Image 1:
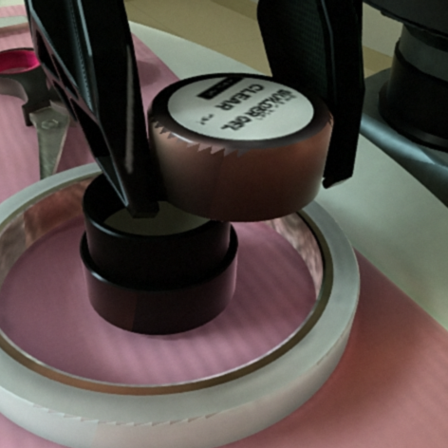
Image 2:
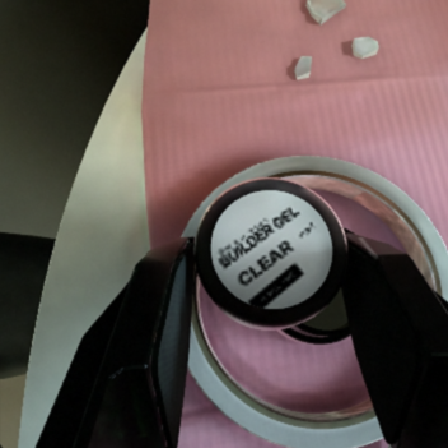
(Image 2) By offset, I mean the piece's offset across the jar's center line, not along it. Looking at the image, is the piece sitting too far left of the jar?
Yes
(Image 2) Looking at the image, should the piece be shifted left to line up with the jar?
No
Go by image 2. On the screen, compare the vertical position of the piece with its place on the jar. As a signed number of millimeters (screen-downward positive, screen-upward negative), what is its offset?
-3.6 mm
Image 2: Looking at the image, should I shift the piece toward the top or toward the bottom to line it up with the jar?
Shift it toward the bottom of the image.
